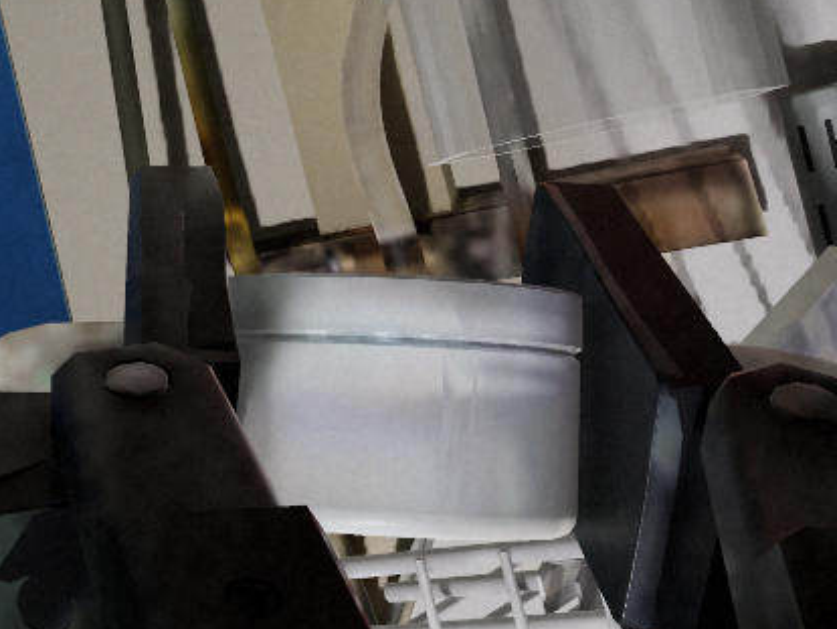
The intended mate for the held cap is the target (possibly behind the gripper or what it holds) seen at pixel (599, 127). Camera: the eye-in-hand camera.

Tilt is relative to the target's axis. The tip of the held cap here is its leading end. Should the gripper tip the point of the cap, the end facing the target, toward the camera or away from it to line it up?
Toward the camera

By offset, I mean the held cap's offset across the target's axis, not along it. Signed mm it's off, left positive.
18 mm

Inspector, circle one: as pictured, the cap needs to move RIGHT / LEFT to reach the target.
Right

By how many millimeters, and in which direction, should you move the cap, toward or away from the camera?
15 mm toward the camera

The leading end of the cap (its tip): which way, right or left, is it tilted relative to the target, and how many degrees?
Right, 13.7°

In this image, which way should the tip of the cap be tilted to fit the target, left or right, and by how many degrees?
Left, 13.7 degrees
